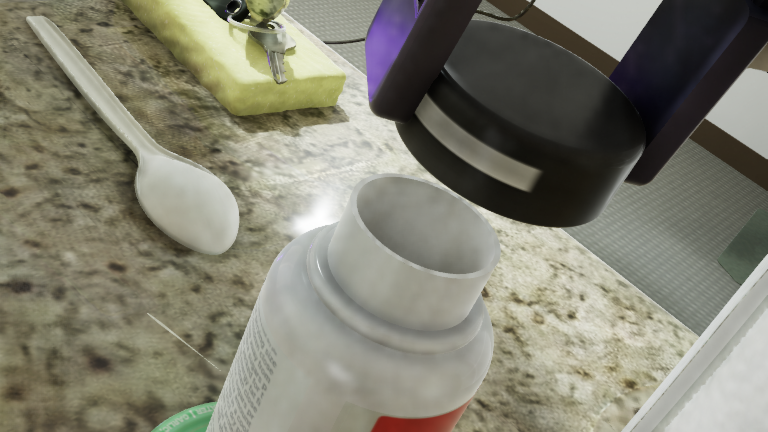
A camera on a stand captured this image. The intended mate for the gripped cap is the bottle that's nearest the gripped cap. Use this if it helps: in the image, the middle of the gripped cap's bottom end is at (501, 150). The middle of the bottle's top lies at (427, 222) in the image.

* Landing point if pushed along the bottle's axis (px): (443, 257)
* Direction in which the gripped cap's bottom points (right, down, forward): [-0.35, 0.74, 0.57]
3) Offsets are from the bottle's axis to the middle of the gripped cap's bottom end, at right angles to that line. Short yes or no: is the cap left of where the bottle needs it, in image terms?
No
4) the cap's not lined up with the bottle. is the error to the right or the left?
to the right
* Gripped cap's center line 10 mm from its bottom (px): (526, 103)
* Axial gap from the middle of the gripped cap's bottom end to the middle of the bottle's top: 24.7 mm
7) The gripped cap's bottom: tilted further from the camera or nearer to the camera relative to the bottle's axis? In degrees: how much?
Further, 3°
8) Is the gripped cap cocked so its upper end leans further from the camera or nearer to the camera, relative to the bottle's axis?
Nearer
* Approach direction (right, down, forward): [-0.36, 0.76, 0.54]
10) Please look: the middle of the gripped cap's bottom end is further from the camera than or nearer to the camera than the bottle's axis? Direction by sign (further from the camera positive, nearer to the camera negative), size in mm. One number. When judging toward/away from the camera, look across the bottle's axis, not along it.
-8.1
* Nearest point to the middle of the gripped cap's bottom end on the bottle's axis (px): (480, 118)
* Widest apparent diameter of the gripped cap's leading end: 235 px
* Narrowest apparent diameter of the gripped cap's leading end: 110 px
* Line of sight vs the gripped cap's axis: 62°
